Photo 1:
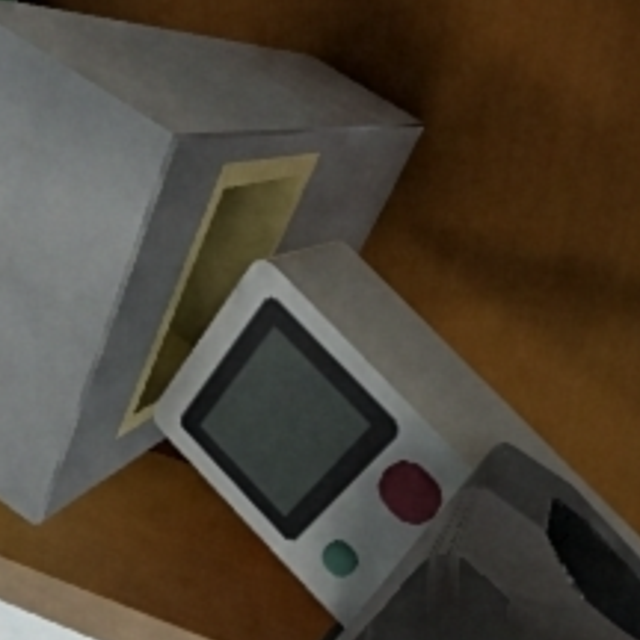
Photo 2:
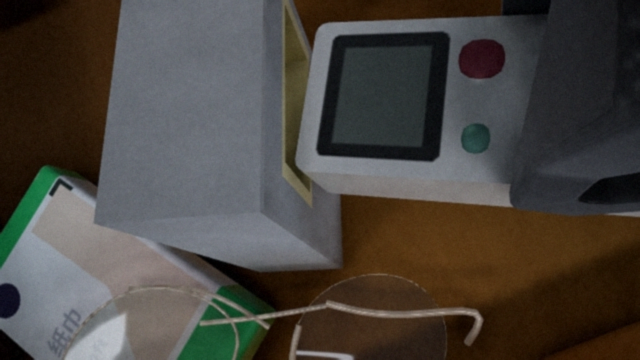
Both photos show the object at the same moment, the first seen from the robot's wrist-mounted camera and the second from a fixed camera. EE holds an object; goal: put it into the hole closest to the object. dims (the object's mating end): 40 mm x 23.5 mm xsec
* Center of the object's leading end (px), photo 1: (242, 324)
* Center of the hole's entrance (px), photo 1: (221, 291)
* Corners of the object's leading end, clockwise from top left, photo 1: (258, 253), (335, 235), (231, 375), (149, 414)
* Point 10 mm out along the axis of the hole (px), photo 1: (267, 322)
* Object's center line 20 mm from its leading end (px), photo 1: (320, 404)
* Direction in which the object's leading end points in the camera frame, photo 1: [-0.70, -0.71, 0.12]
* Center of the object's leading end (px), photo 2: (319, 112)
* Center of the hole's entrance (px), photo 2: (298, 103)
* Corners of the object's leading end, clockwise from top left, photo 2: (317, 24), (340, 67), (321, 191), (293, 168)
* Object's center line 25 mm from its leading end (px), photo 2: (411, 114)
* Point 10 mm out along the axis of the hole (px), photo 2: (333, 99)
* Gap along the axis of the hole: 0.0060 m
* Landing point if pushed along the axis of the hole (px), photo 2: (298, 114)
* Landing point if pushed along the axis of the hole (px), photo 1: (215, 306)

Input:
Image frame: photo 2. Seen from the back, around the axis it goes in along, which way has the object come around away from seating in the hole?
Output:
Counterclockwise

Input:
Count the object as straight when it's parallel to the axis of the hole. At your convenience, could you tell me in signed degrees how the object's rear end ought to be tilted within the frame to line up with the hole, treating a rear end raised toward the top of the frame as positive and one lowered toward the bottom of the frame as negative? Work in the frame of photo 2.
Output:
+7°

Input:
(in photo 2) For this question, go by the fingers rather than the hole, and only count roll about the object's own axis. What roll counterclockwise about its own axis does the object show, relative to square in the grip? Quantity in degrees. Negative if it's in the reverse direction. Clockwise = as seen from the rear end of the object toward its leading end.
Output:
8

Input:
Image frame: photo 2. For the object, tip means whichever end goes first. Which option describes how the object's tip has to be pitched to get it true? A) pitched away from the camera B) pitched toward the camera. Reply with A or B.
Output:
B

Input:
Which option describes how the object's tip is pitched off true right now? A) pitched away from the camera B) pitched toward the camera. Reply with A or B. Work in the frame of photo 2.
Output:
A

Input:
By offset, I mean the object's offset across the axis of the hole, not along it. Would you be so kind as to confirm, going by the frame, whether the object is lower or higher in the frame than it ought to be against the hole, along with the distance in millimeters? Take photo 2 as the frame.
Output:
Lower, 3.0 mm

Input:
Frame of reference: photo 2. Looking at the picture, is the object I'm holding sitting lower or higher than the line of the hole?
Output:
lower

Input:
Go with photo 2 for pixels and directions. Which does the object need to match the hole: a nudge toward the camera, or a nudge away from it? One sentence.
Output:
It needs a nudge away from the camera.
